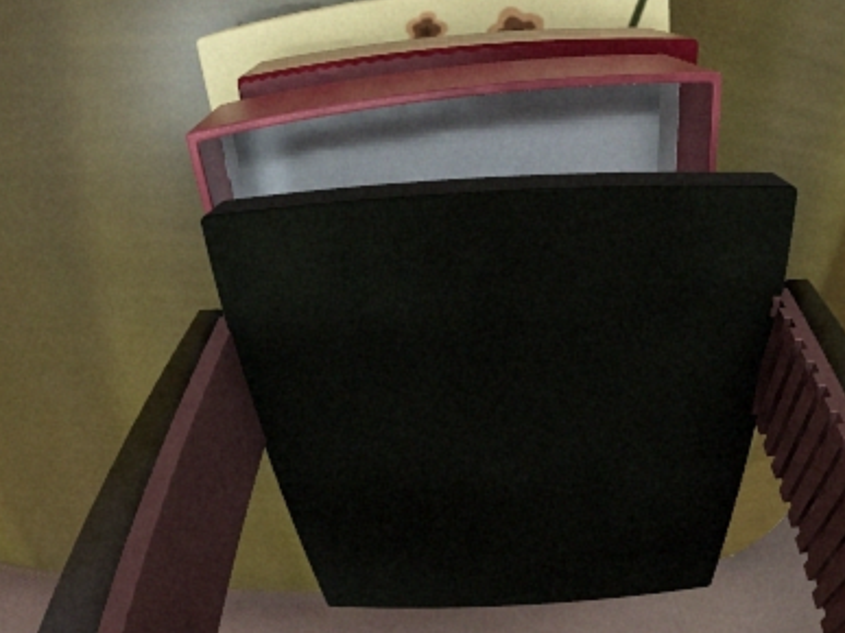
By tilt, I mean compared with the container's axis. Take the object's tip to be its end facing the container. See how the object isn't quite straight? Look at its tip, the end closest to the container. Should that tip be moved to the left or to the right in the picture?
Left

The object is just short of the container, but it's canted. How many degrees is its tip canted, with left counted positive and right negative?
-9°

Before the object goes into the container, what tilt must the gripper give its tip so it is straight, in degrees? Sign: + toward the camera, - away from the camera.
+6°

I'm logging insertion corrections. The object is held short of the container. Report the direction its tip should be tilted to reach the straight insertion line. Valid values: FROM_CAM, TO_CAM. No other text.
TO_CAM

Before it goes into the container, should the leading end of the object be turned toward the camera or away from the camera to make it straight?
toward

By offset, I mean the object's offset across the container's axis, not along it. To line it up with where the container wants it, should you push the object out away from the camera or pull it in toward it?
Pull in
